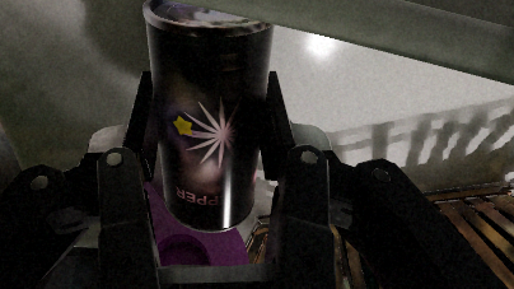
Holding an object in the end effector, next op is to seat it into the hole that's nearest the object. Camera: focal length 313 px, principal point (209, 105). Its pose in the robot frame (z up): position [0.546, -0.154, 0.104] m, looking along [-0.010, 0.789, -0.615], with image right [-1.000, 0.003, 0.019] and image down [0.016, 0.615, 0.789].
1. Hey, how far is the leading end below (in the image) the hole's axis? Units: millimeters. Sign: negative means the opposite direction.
-13.8

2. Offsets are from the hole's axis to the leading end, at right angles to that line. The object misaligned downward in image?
No

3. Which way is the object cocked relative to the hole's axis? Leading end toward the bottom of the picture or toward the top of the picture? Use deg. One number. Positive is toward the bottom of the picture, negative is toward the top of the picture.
18
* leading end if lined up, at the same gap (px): (163, 222)
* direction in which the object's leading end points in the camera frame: [0.00, 0.83, 0.56]

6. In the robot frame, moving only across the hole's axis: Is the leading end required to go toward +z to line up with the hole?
yes
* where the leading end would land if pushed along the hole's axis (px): (209, 245)

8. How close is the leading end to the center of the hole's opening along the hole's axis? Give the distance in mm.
Can't tell exactly when looking along the axis: about 78 to 103 mm. A side view would settle it.

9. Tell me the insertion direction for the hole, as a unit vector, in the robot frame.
[0.00, 1.00, 0.00]

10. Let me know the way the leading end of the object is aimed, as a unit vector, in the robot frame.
[0.01, 0.95, 0.31]
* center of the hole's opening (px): (180, 267)
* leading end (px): (208, 192)
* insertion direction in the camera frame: [0.00, 0.61, 0.79]
